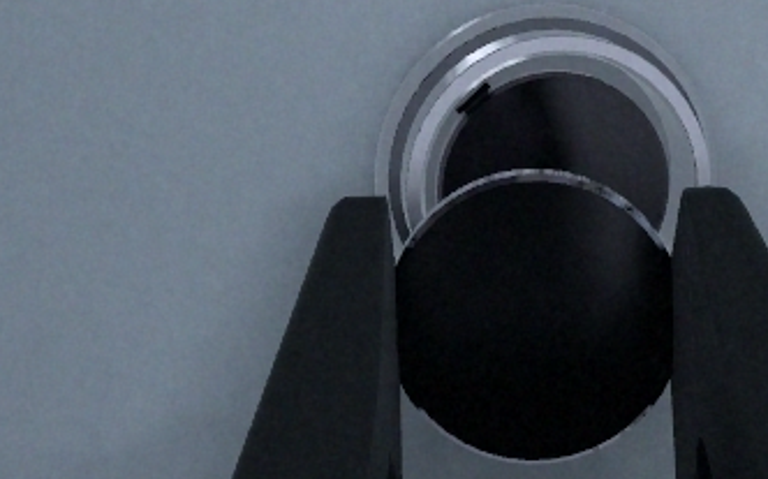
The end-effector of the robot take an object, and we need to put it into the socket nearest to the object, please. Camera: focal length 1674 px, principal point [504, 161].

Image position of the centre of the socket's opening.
[560, 190]

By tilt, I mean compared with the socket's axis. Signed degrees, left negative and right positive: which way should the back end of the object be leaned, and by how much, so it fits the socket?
+6.4°

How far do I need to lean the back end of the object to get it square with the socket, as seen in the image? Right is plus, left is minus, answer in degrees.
6.4°

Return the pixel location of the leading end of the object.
[533, 310]

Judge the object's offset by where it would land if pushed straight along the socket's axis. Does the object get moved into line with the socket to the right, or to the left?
right

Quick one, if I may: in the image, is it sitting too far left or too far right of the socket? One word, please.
left

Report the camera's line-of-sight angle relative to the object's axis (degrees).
15.4

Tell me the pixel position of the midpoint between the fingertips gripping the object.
[533, 240]

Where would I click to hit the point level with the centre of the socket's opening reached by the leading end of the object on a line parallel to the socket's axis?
[489, 236]

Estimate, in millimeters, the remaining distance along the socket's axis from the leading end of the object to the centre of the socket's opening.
Can't tell exactly when looking along the axis: probably 19 to 33 mm. A look from the side would settle it.

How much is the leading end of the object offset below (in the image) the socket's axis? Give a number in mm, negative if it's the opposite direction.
4

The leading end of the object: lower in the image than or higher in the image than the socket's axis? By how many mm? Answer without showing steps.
4 mm lower

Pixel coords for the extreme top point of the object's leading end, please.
[533, 166]

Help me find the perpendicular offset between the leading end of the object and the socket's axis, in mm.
7
